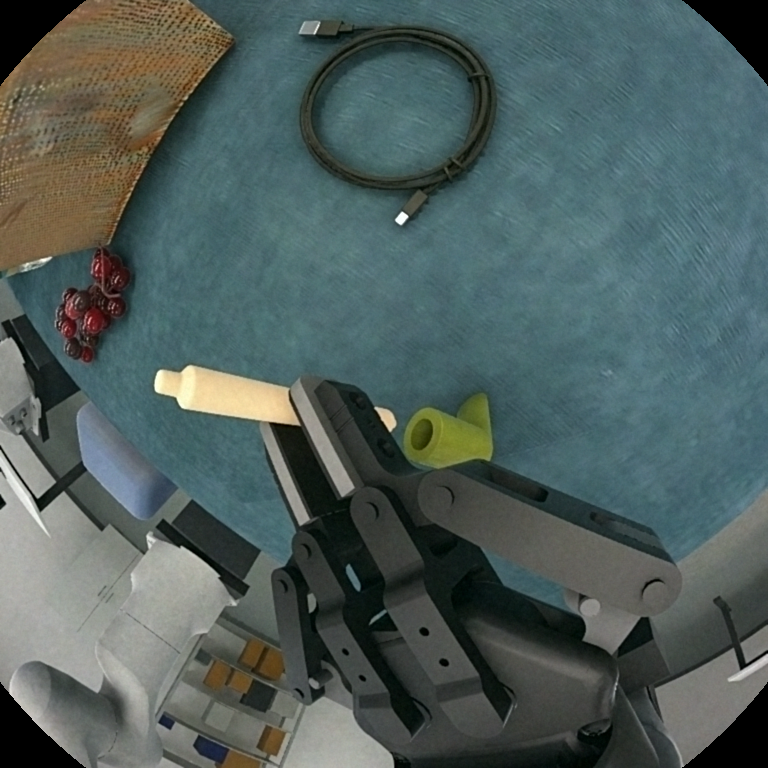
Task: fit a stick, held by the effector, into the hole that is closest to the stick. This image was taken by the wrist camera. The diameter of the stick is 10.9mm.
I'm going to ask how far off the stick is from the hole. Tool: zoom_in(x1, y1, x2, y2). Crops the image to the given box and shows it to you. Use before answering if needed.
zoom_in(380, 380, 480, 480)
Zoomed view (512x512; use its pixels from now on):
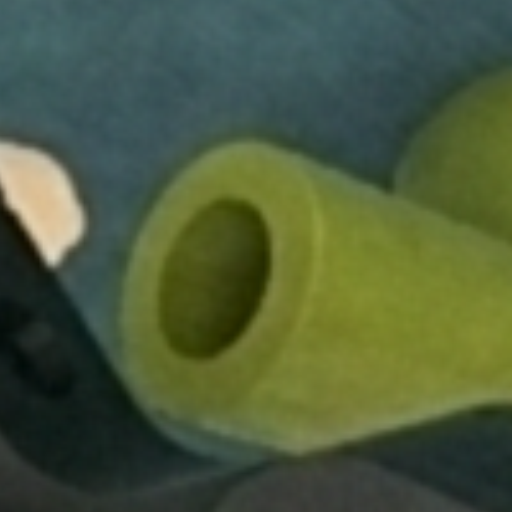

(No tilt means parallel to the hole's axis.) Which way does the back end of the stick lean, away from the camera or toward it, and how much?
Toward the camera, 23 degrees.

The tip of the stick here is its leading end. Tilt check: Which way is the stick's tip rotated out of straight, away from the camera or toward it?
The tip is rotated 23° away from the camera.

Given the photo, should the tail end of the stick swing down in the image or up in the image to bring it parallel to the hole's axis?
Up

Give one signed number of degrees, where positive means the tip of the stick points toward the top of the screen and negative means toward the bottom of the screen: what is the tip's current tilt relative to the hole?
6

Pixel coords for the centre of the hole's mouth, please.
(212, 278)

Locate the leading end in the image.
(66, 222)

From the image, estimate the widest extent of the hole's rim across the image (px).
170 px

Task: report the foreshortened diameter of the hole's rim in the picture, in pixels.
106 px

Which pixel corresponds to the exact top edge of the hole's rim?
(241, 197)

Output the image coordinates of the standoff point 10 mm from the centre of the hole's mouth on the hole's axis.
(128, 248)

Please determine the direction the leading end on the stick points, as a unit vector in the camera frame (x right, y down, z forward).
[0.58, 0.18, 0.79]

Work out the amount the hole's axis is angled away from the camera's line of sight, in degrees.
51°

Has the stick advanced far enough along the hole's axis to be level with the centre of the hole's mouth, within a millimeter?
No

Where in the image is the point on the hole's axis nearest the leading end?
(65, 226)

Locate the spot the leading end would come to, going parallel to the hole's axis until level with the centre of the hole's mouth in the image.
(212, 275)
